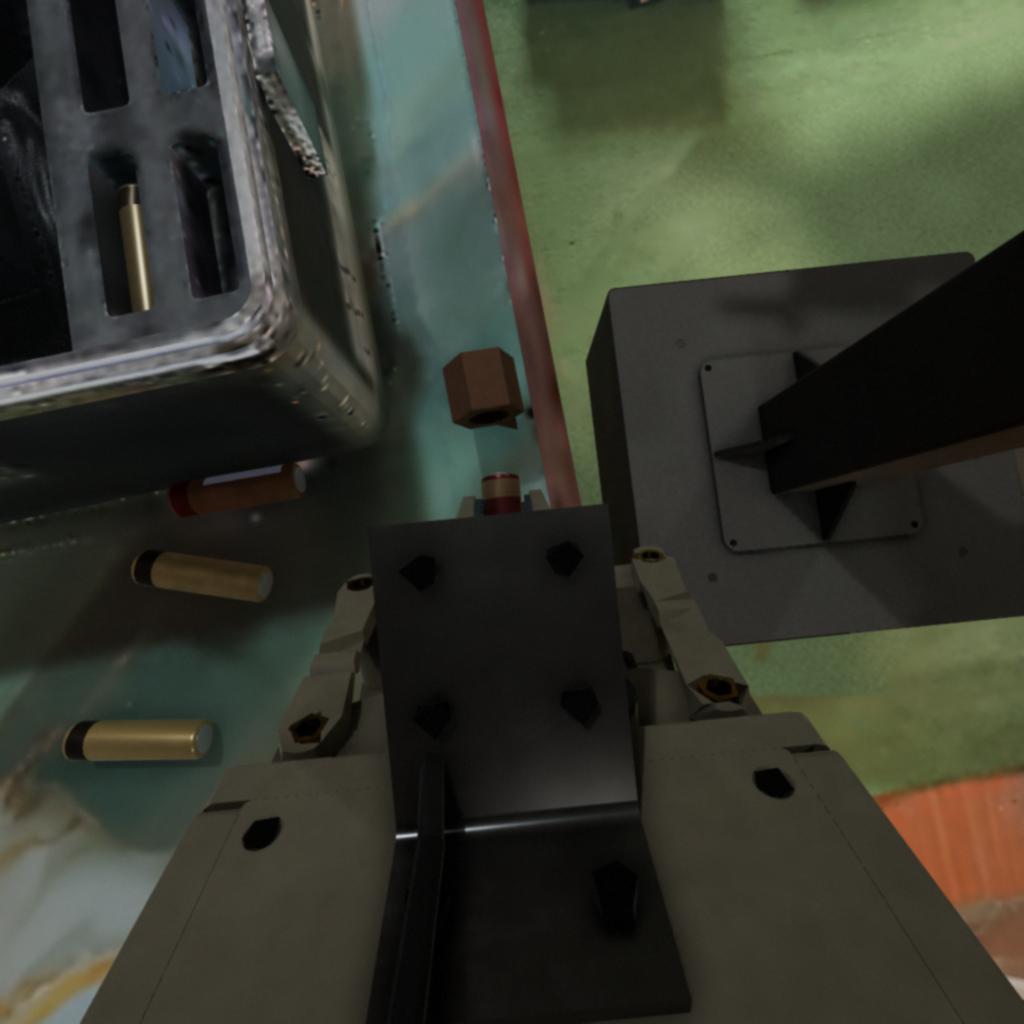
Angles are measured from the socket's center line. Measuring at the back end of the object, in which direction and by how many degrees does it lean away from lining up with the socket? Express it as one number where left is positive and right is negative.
+6°
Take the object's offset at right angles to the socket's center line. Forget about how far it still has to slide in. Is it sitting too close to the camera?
No
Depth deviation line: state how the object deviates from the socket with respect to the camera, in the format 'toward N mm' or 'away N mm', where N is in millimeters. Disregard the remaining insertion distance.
away 3.2 mm
